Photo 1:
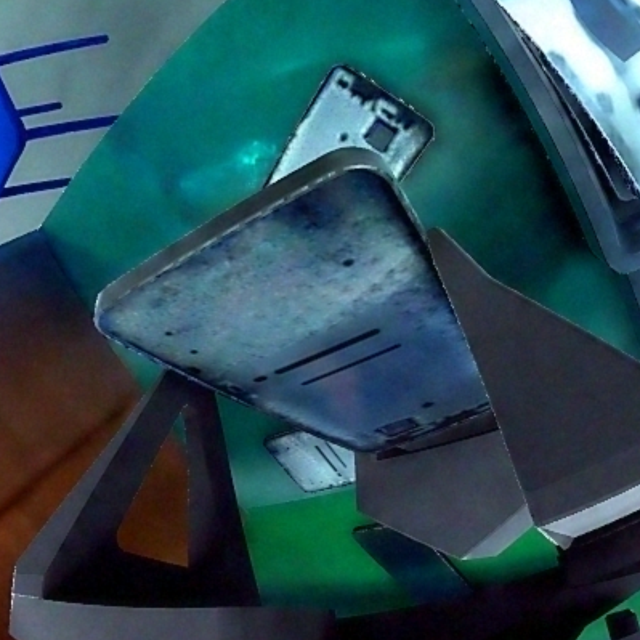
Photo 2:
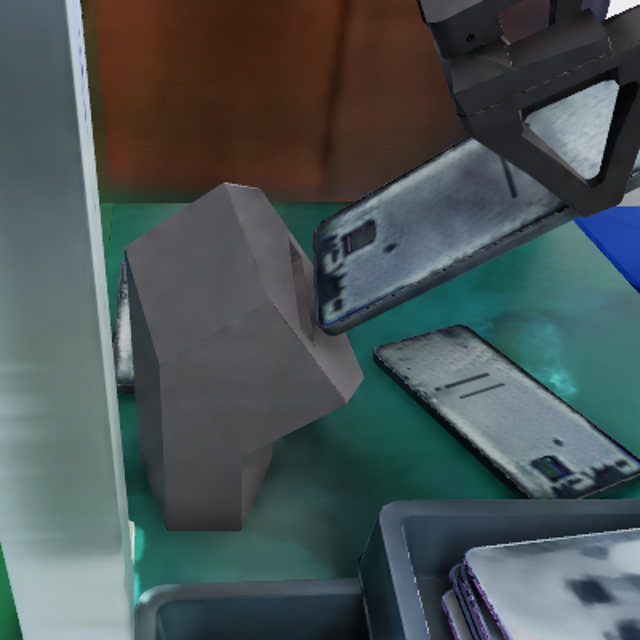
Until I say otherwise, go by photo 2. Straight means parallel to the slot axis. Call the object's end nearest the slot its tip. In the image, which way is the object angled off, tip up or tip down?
Tip up

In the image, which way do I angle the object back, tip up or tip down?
Tip down

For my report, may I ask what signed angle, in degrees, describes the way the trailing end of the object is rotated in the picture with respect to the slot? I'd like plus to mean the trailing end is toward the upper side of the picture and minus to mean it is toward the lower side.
-1.5°

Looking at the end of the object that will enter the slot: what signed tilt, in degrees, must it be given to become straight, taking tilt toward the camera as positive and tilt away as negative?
9.5°

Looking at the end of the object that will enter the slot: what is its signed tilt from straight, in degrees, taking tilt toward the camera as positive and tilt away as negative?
-9.5°

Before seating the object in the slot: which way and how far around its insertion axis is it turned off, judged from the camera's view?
counterclockwise 7.9°

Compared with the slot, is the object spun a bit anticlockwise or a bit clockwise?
anticlockwise

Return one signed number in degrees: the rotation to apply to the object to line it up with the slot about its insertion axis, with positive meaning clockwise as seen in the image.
7.9

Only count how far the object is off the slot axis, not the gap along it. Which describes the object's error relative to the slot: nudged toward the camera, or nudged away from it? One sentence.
It's nudged away from the camera.
